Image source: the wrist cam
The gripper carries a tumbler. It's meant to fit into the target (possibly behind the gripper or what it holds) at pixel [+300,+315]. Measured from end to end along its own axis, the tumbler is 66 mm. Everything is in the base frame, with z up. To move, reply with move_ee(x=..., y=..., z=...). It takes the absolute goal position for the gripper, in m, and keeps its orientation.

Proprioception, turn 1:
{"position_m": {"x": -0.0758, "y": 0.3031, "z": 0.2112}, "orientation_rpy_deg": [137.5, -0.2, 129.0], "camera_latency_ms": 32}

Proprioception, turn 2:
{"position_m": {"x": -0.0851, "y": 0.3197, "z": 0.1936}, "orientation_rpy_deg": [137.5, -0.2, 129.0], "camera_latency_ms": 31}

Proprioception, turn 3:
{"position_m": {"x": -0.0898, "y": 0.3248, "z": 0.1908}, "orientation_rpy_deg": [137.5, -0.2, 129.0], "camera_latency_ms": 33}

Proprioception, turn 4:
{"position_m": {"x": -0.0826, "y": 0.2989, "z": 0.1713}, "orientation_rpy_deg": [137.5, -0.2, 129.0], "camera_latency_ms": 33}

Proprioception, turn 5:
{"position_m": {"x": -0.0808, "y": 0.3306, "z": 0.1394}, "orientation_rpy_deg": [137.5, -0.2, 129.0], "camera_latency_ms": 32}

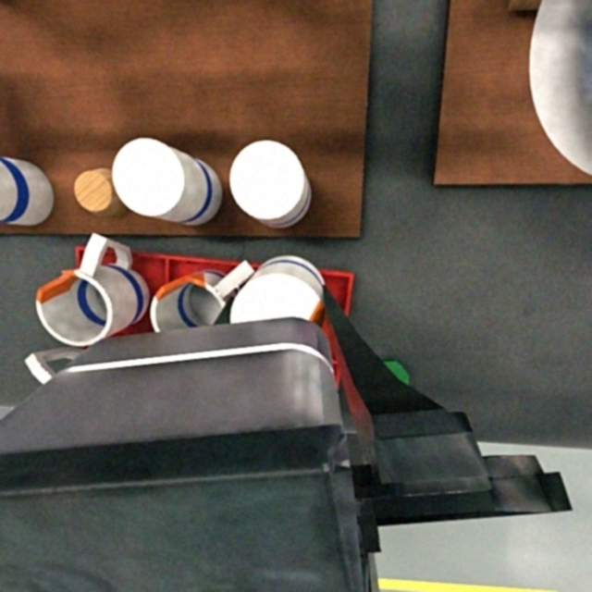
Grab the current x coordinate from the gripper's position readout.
-0.0808
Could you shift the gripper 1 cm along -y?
move_ee(x=-0.0808, y=0.3206, z=0.1394)
